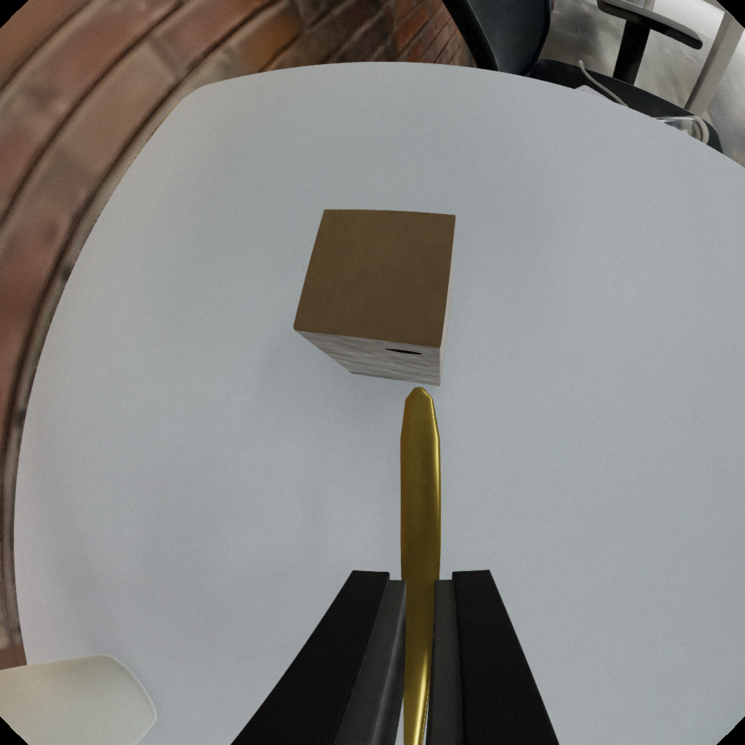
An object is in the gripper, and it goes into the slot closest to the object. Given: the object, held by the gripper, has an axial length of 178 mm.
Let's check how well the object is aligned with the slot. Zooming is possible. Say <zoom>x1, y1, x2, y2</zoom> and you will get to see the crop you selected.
<zoom>280, 300, 570, 590</zoom>
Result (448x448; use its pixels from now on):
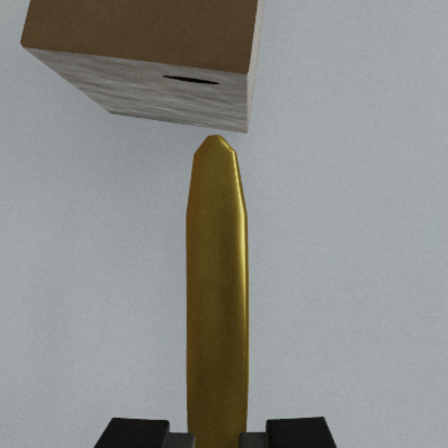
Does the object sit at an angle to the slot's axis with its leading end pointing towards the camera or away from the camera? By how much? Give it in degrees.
away, 2 deg
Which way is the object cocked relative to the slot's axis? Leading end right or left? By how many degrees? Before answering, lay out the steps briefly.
Leading end at [214, 135]
20 mm back along its center line: [217, 313]
If it were straight, that would be at [184, 310]
The difference has a component of 33.4 px right
At about 8.97 px/mm, that's 33.4 / 8.97 = 3.7 mm
Its back end leans asin(3.7 / 20) = 11° that way, so its leading end points left
=> left, 11 deg
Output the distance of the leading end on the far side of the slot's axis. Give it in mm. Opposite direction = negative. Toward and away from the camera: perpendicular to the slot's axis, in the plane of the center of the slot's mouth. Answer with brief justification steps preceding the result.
Leading end at [214, 135], slot at [190, 80]
Gap along the axis ≈ 7.4 mm
Pushed straight in, it lands at [224, 73]
Its miss has a component of 12.0 px towards the camera
Scale that way ≈ 1.95 px/mm
Offset = 12.0 / 1.95 = 6.2 mm
=> -6.2
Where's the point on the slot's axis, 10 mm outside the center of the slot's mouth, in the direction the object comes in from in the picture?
[177, 157]
